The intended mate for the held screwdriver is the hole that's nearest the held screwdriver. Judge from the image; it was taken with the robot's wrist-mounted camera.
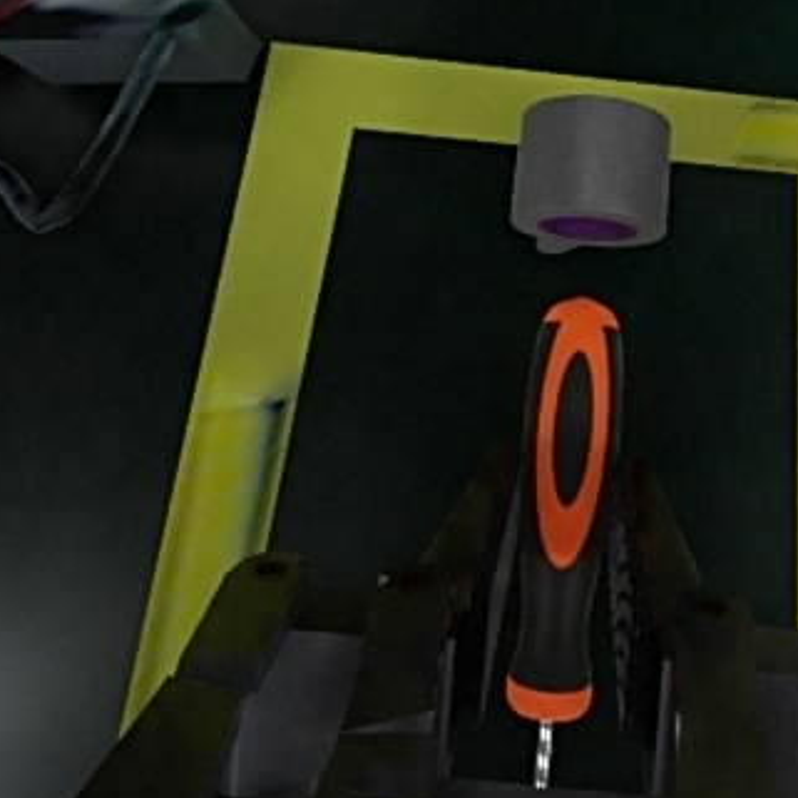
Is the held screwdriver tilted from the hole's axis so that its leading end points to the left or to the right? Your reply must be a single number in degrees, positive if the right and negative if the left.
0
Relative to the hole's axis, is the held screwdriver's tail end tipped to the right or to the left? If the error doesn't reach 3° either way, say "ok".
ok
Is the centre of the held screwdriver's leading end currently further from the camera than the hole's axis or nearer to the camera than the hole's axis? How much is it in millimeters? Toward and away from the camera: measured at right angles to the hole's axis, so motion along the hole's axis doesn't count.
Hard to tell from this view: probably between 7.0 mm nearer and 5.0 mm further. A closer look or another angle would help.
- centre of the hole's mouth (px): (587, 229)
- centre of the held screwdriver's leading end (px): (583, 297)
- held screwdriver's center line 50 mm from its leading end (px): (563, 516)
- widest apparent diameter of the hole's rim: 91 px
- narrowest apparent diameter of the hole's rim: 21 px
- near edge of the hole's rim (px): (588, 218)
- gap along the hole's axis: 17.5 mm
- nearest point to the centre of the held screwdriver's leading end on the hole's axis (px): (581, 298)
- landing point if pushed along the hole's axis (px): (589, 228)
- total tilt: 0°
